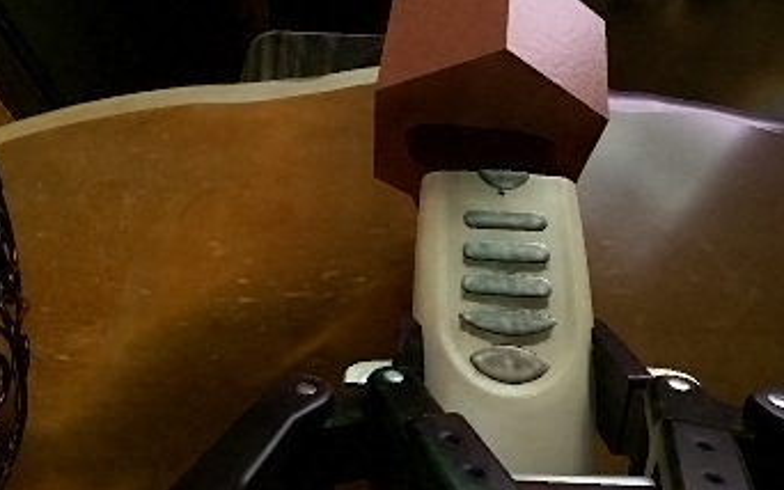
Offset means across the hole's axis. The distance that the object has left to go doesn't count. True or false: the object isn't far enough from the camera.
True
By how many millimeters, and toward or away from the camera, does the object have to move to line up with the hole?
5 mm away from the camera.
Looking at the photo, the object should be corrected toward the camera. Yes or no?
No
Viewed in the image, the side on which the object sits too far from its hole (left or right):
Right
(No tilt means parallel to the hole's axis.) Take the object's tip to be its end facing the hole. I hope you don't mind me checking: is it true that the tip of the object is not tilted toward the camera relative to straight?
No
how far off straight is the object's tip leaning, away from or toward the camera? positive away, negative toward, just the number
-3.7°
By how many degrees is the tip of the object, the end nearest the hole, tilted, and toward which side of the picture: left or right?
4.7° to the left
